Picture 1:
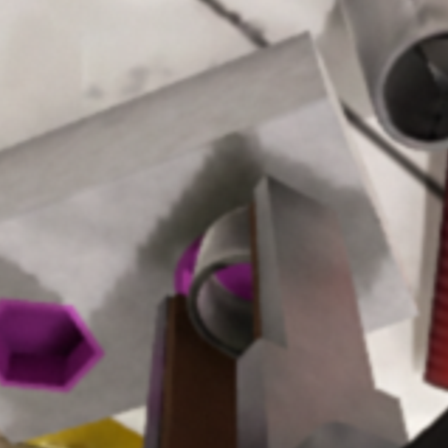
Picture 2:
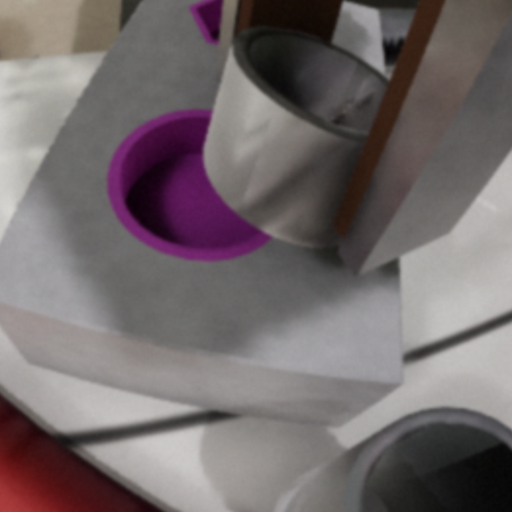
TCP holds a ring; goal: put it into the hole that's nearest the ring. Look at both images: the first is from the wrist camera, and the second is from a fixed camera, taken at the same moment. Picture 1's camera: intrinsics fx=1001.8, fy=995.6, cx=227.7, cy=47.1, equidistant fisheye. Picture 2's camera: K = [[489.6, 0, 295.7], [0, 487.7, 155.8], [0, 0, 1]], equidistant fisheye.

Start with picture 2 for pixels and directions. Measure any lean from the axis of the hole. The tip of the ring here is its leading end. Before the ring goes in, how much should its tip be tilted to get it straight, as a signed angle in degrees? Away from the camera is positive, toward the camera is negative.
+10°
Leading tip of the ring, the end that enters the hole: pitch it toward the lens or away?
Away
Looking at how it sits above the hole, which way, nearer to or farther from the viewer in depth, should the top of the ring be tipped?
Toward the viewer
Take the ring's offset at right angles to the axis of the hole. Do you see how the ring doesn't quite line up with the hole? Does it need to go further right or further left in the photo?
It needs to go further left.
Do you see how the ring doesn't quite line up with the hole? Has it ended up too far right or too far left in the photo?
It's ended up too far right.
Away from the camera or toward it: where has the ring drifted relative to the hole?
Toward it
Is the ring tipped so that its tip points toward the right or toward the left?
Its tip points toward the left.
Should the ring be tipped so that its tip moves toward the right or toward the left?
Its tip should move toward the right.
